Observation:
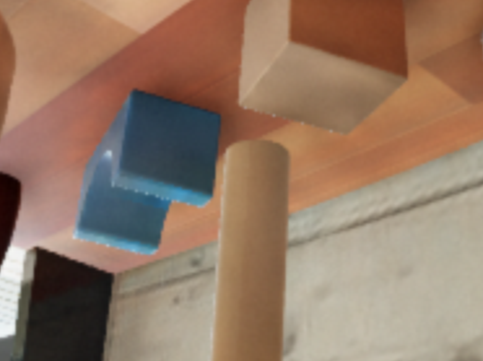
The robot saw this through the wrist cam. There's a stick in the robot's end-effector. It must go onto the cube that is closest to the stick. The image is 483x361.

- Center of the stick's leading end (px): (258, 153)
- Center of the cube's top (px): (320, 93)
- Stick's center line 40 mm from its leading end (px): (250, 317)
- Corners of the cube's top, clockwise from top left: (288, 40), (410, 79), (347, 137), (236, 106)
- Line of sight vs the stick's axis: 63°
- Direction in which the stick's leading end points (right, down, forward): [0.05, -0.86, 0.50]
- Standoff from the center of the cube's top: 6.7 mm
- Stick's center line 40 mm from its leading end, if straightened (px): (247, 315)
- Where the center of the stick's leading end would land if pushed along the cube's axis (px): (259, 129)

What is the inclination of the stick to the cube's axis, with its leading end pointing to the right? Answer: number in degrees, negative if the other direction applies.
-1

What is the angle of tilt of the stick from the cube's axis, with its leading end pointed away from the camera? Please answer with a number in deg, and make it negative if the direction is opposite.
-2

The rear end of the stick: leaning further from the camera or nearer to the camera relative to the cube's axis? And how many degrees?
Further, 2°

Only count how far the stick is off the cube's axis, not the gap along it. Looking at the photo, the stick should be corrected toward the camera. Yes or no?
Yes

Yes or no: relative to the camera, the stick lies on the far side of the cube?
Yes
